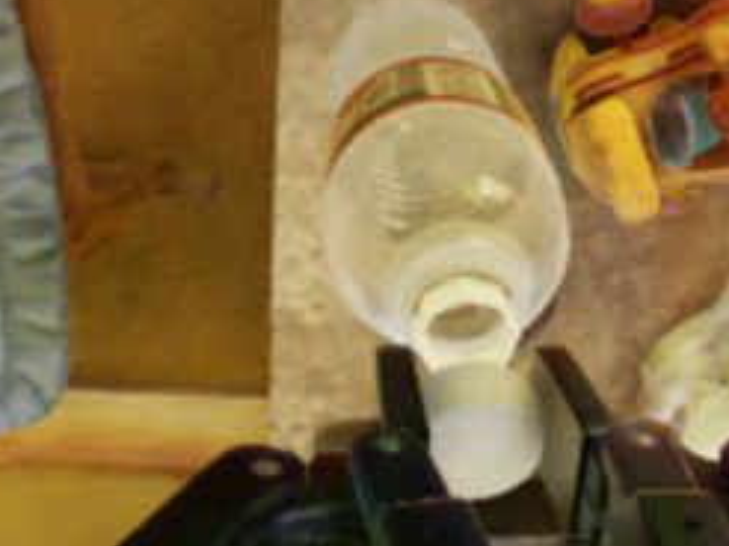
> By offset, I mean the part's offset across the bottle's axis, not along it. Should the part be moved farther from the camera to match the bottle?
No
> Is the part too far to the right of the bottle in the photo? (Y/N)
N
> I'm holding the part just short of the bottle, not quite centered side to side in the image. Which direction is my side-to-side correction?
Rightward.
